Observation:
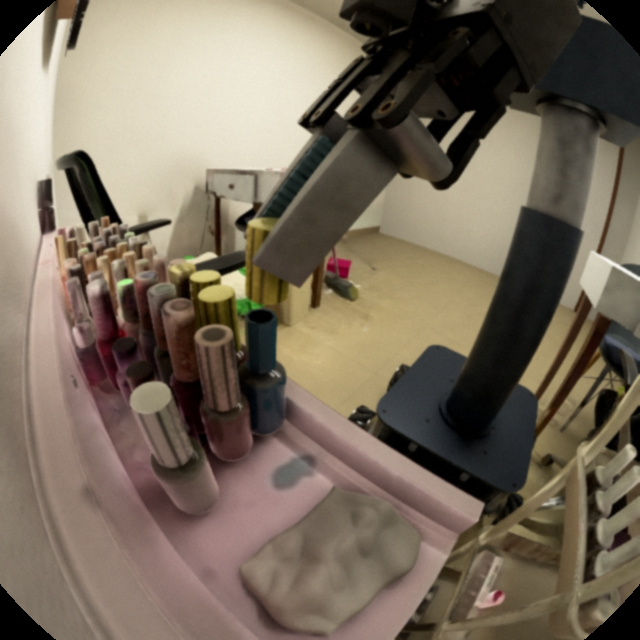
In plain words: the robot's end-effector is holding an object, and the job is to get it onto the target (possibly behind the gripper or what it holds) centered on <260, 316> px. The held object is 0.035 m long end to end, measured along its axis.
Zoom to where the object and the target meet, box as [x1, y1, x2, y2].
[190, 180, 370, 360]
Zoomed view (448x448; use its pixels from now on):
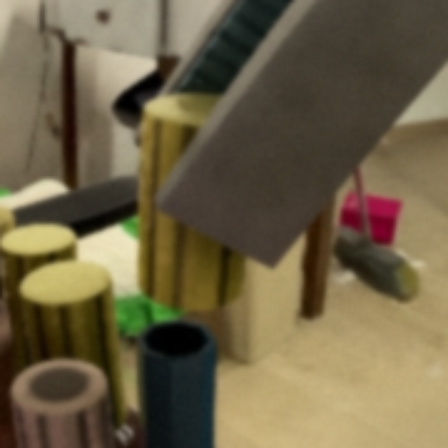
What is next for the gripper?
Tilt the object's top 4 deg away from the camera, pivoting on its leading end. Move the object 0.29 cm left and 0.19 cm toward the camera. Then guide it straight on.
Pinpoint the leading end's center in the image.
[191, 283]
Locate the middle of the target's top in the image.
[176, 338]
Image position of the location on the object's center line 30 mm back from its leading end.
[200, 134]
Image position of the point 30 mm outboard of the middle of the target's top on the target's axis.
[178, 195]
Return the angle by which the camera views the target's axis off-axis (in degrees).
59 deg
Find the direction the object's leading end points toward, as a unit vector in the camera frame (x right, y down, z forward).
[-0.14, 0.82, 0.56]
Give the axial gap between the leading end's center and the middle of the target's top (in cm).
1.14 cm
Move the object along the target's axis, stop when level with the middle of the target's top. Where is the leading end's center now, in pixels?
[190, 334]
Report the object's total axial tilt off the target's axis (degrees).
4 deg
